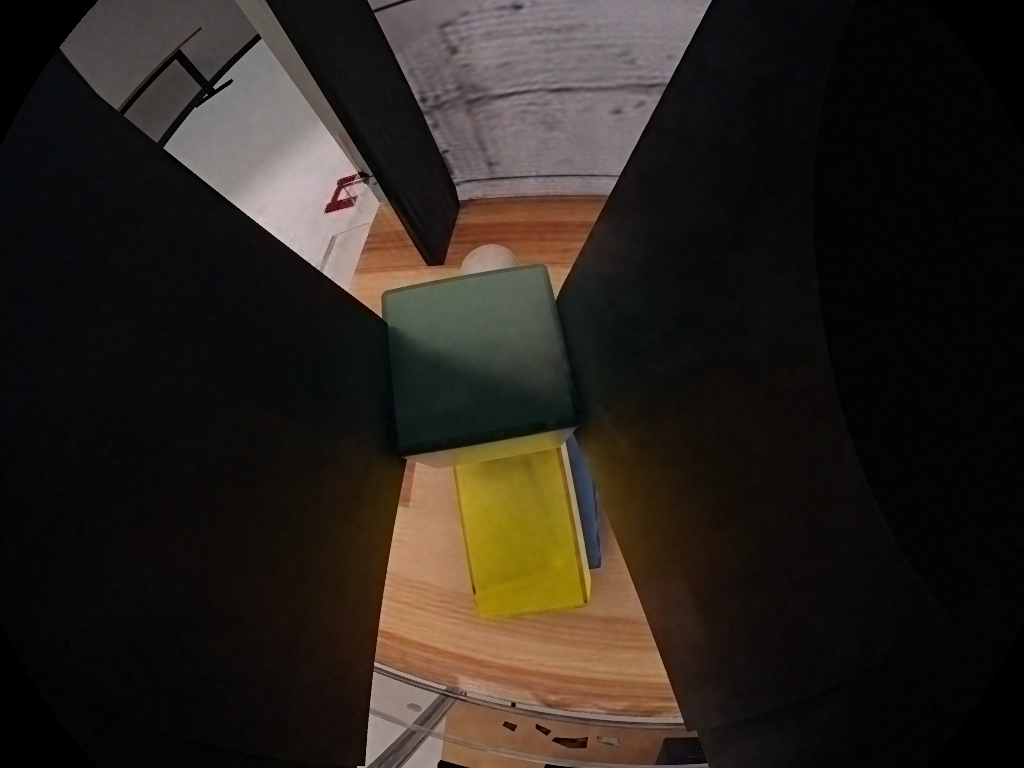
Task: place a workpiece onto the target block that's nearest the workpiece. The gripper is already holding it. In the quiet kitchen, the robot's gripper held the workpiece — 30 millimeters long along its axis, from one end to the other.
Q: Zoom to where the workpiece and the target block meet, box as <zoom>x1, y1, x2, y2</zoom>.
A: <zoom>240, 20, 860, 640</zoom>
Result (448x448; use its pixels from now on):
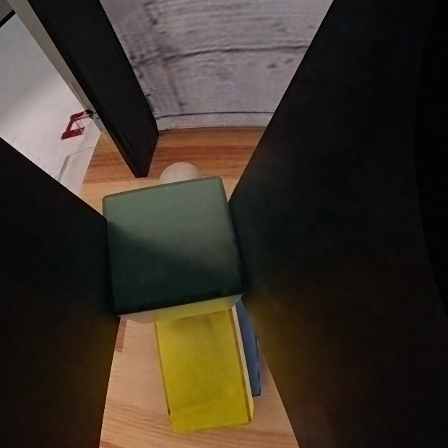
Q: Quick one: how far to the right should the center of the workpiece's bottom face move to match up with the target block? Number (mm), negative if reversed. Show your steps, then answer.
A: Leading end at [179, 271], target block at [196, 348]
Gap along the axis ≈ 14.2 mm
Pushed straight on, it lands at [189, 281]
Its miss has a component of 7.1 px to the left
Scale that way ≈ 2.76 px/mm
Offset = 7.1 / 2.76 = 2.6 mm
Answer: 2.6
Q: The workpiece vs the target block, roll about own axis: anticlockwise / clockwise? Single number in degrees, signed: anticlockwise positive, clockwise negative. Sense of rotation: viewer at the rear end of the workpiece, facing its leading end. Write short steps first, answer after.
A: Across its leading end, its midline runs from [134, 279] to [224, 263]
Matched to the target block, that would run from [134, 279] to [224, 264]
So it's rolled about 0°
Answer: 0
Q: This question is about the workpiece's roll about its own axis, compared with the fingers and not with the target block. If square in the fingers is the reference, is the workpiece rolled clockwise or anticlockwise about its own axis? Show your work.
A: Across its leading end, its midline runs from [134, 279] to [224, 263]
Square in the fingers, that would run from [134, 277] to [225, 265]
So it's rolled about 2° anticlockwise
Answer: anticlockwise
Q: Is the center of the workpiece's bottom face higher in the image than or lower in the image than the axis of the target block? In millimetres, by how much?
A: 24.1 mm higher
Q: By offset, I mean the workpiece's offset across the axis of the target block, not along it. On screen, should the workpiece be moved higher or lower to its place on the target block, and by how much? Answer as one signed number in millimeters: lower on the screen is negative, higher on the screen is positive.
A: -24.1 mm
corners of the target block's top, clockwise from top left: [147, 276], [221, 259], [252, 425], [170, 434]
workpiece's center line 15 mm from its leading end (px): [175, 258]
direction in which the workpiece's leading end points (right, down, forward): [0.01, 0.27, 0.96]
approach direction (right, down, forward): [0.21, 0.29, 0.94]
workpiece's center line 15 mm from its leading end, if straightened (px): [164, 257]
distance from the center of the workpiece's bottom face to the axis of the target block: 24.3 mm
